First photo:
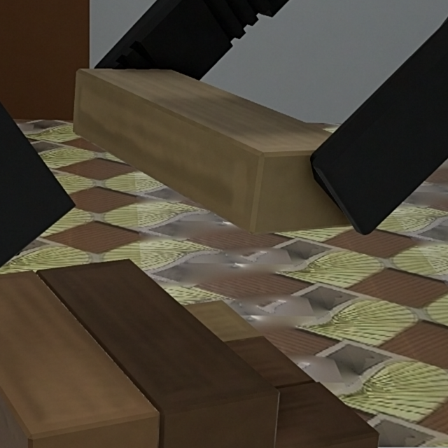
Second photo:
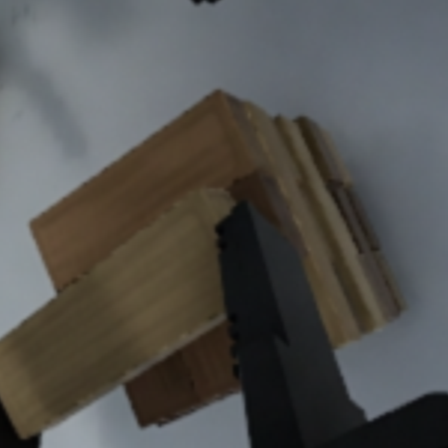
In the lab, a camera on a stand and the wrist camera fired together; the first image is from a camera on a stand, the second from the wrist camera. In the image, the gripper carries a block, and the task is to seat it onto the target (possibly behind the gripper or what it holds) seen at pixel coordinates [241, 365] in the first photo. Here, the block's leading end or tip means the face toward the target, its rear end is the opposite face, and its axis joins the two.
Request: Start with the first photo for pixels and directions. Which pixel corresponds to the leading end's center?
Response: (200, 175)

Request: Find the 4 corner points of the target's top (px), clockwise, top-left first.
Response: (167, 350), (265, 335), (319, 380), (215, 399)

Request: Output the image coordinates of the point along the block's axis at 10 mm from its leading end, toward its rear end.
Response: (206, 121)

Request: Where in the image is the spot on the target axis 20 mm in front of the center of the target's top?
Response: (248, 273)

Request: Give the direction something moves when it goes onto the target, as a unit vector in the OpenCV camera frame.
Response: [-0.03, 0.90, 0.42]

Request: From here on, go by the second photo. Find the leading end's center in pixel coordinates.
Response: (132, 319)

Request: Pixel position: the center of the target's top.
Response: (218, 349)

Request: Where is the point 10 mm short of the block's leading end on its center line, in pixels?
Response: (107, 325)

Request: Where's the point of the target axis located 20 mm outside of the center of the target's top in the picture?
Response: (183, 357)

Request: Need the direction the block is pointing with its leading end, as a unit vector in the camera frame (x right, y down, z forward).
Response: [0.50, -0.17, 0.85]

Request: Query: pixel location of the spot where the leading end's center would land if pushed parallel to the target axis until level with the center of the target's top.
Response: (210, 311)

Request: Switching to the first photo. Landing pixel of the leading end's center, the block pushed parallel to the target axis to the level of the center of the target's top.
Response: (191, 368)

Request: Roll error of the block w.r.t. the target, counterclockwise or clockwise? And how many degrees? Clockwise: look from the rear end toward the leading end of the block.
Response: Counterclockwise, 5.8°

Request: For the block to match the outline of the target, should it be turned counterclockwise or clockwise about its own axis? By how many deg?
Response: Clockwise, 5.8°

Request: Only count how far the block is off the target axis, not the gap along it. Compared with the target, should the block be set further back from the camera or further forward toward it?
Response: Further back

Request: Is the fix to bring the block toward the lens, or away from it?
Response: Away from the lens, 2.7 mm.

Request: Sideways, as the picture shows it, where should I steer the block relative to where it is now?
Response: Further right

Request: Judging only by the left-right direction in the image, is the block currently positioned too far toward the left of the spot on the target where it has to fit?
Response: Yes

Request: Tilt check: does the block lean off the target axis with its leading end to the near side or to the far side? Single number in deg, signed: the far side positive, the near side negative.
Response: -1.6
